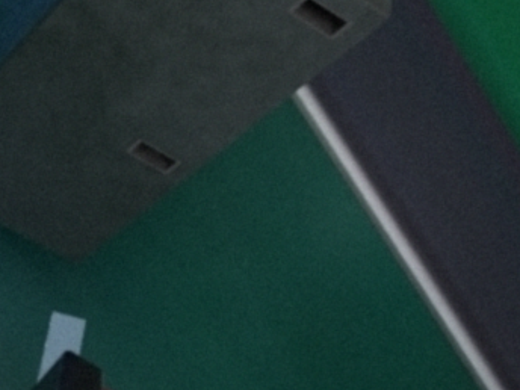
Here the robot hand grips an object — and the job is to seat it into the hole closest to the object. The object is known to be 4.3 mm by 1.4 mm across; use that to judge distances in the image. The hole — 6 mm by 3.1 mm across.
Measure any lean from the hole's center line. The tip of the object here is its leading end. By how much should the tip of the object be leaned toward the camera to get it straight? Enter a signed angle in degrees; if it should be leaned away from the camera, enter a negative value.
16.7°
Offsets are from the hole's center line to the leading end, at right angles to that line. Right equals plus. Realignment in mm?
6.2 mm
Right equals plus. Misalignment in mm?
-6.2 mm
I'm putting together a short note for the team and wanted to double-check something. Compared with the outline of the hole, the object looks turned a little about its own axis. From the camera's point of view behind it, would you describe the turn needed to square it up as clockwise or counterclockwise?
Clockwise
